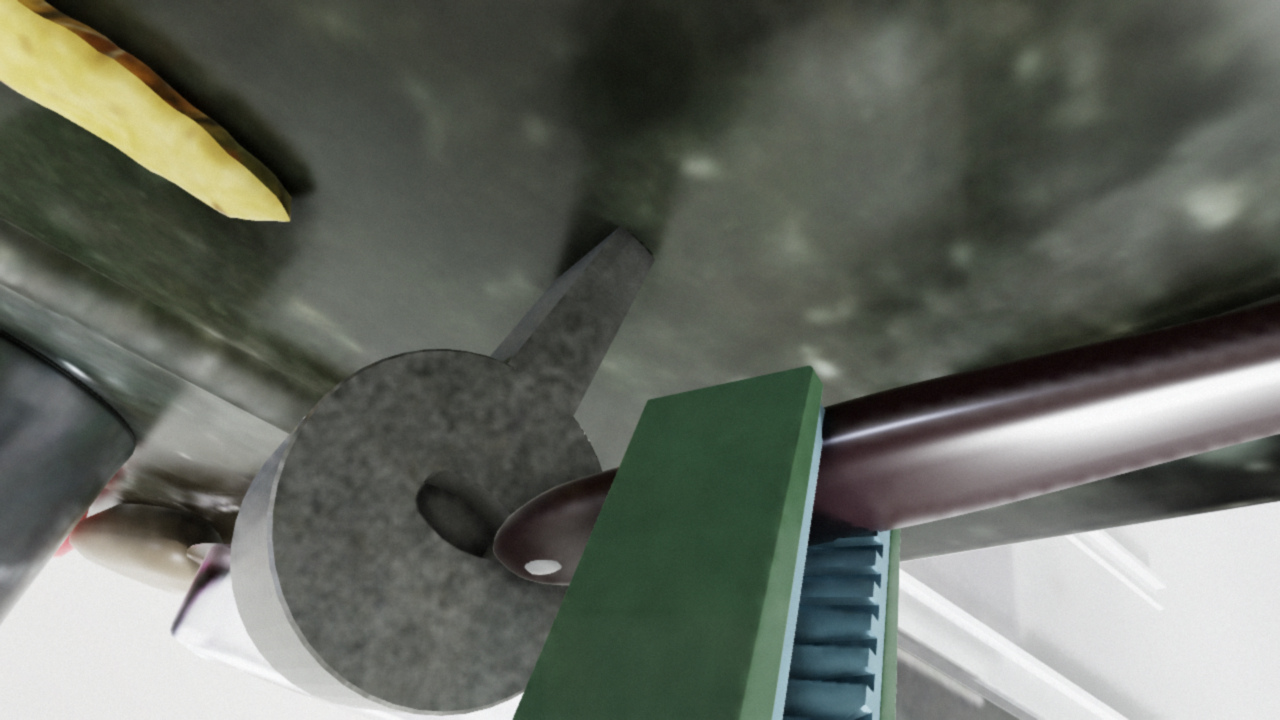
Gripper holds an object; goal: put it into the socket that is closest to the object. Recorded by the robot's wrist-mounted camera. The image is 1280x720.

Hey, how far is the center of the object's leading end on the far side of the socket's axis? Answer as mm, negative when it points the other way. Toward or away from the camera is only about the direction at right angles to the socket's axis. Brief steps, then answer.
Leading end at (506,555), socket at (467,514)
Gap along the axis ≈ 4.5 mm
Pushed straight in, it lands at (494,558)
Its miss has a component of 13.1 px further from the camera
Scale that way ≈ 5.54 px/mm
Offset = 13.1 / 5.54 = 2.4 mm
Answer: 2.4
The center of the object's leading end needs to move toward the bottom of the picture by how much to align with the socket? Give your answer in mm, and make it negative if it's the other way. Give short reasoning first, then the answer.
Leading end at (506,555), socket at (467,514)
Gap along the axis ≈ 4.5 mm
Pushed straight in, it lands at (494,558)
Its miss has a component of 50.4 px toward the bottom of the picture
Scale that way ≈ 5.99 px/mm
Offset = 50.4 / 5.99 = 8.4 mm
Answer: -8.4
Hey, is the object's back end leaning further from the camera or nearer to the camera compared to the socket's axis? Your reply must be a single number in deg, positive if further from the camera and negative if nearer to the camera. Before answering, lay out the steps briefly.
If it were straight, the object would be seen about 27° from end-on
It's seen about 46° from end-on
Its back end leans 46 - 27 = 19° further from the camera, so its leading end points nearer to the camera
Answer: 19
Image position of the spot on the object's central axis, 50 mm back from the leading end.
(785,486)
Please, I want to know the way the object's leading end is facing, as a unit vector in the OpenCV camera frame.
[-0.82, 0.32, 0.48]
